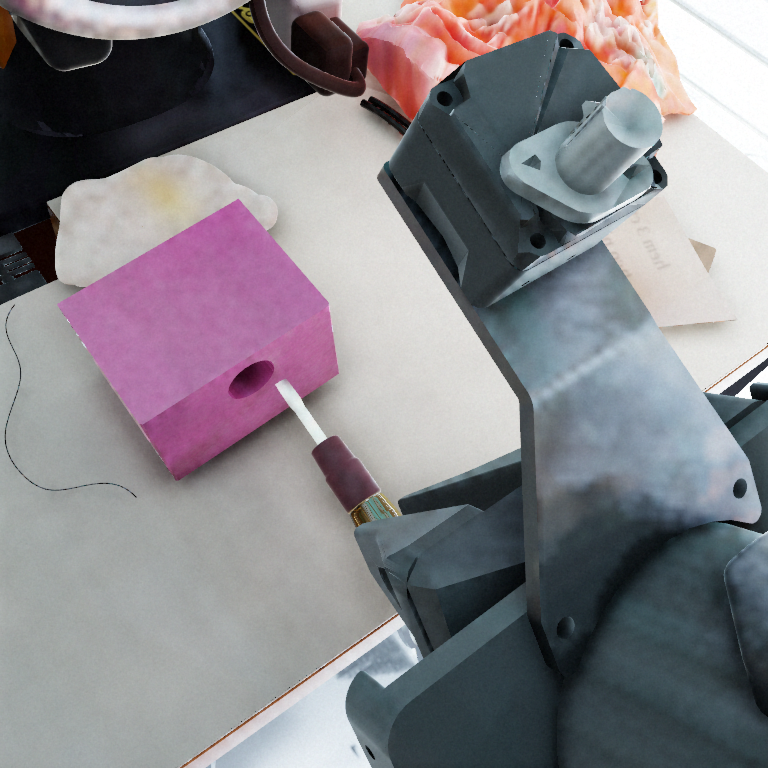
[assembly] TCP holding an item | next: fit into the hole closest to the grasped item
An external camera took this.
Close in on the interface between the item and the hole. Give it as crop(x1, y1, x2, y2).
crop(180, 330, 370, 520)
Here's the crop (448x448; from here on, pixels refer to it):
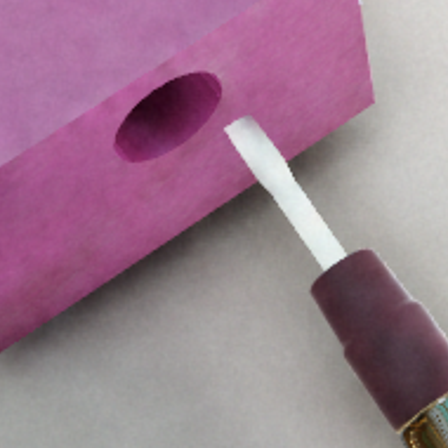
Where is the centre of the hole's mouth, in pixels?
(168, 117)
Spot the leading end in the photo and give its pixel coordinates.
(237, 121)
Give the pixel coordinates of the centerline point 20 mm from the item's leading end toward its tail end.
(330, 254)
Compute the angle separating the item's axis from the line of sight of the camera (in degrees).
73
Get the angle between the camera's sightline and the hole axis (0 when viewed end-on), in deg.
62
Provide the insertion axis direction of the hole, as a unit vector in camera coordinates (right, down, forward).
[-0.60, -0.70, 0.38]
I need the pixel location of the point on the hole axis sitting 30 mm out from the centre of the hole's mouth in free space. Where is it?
(315, 305)
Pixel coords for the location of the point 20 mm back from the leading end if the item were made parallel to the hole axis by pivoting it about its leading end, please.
(333, 241)
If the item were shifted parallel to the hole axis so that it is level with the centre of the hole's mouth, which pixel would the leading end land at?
(226, 108)
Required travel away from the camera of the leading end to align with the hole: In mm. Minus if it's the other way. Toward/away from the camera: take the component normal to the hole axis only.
-7.2
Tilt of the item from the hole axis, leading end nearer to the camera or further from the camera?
nearer
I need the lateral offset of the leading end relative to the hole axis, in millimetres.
9.4
